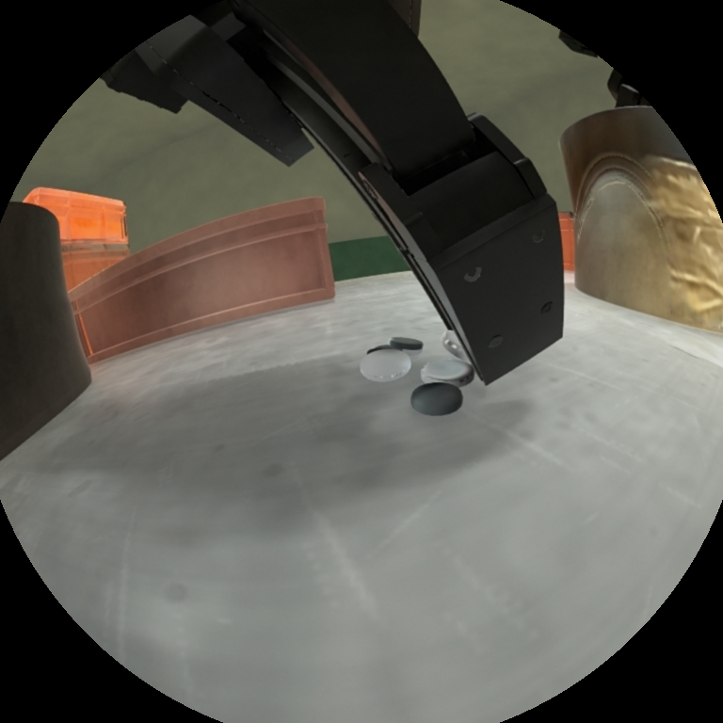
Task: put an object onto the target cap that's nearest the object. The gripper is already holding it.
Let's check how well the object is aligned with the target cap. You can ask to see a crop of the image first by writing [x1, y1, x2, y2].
[350, 300, 560, 510]
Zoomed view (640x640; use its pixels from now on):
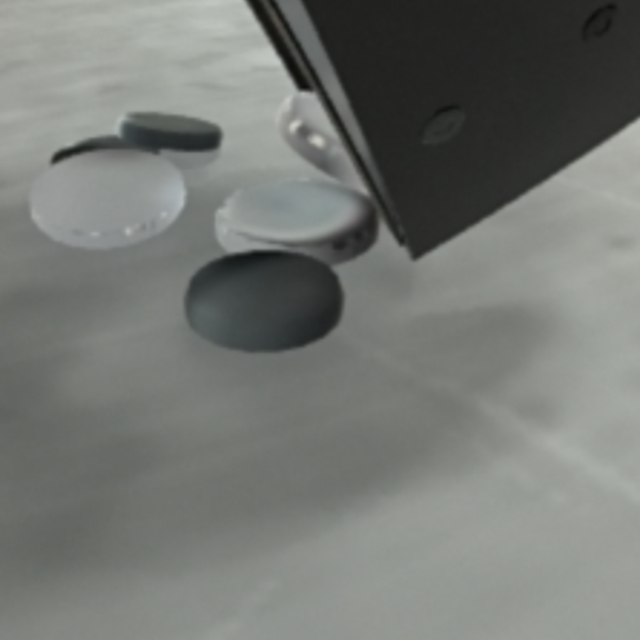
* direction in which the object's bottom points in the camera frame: [-0.25, 0.85, 0.46]
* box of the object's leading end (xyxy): [275, 112, 448, 210]
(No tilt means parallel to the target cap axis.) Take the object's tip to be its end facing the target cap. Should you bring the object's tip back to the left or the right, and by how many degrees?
The right, 24°
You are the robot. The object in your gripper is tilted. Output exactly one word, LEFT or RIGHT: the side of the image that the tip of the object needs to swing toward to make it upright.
RIGHT
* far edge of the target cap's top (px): x=300, y=174
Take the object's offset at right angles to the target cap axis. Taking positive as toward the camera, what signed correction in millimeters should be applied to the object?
-9 mm
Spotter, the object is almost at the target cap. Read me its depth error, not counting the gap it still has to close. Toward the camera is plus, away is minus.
+9 mm
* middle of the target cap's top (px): x=297, y=207
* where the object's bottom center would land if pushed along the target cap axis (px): x=362, y=242
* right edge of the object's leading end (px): x=447, y=193
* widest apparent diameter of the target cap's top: 166 px
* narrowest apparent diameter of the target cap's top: 72 px
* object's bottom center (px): x=363, y=157
